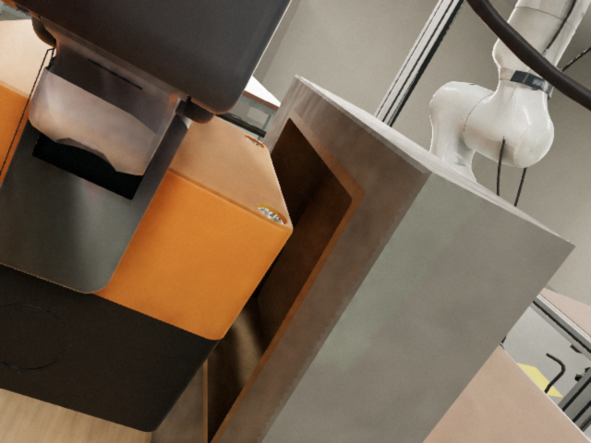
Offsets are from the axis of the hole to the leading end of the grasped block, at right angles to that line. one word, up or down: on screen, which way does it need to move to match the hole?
up
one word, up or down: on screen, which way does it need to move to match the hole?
up
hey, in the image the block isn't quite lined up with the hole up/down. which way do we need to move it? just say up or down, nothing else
up
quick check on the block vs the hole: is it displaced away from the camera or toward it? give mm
away from the camera, 8 mm
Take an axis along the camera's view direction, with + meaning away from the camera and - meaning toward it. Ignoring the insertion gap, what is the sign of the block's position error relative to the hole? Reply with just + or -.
+
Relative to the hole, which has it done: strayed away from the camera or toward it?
away
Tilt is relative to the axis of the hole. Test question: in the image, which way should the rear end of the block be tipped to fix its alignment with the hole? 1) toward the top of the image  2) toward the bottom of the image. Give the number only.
2
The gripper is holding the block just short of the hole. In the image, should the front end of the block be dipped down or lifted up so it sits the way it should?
up
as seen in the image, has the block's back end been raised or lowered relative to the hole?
it's been raised.
